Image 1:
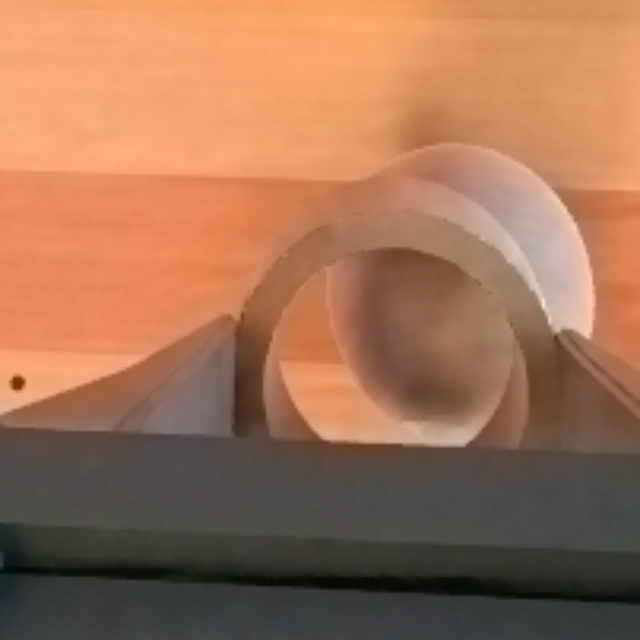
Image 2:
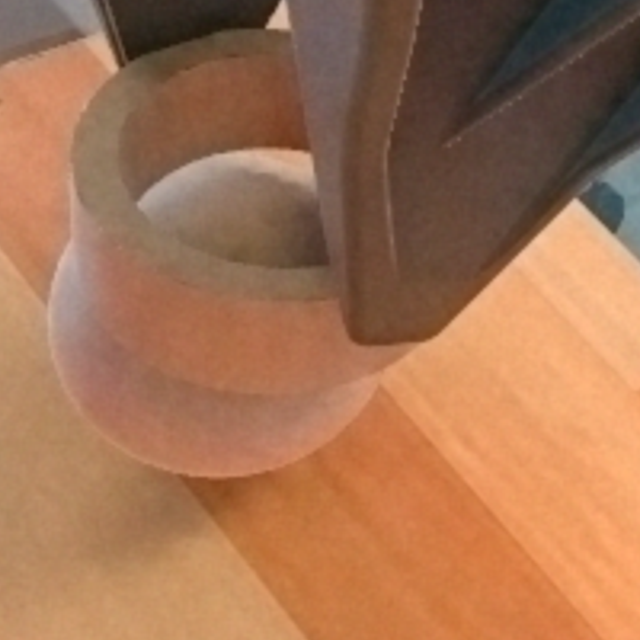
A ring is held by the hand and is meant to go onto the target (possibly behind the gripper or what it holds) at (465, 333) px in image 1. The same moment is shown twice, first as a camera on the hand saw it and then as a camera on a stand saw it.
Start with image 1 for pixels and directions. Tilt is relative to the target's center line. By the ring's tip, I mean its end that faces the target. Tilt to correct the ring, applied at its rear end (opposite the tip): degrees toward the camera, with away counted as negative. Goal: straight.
2.4°
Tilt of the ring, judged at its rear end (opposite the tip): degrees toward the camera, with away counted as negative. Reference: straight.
-2.4°
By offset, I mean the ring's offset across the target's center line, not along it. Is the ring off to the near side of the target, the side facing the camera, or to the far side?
near
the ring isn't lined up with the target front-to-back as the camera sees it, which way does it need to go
back, away from the camera
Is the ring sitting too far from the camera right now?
No
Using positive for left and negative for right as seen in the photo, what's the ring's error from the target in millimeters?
+10 mm
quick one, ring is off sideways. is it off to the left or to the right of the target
to the left
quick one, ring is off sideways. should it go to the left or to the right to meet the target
to the right
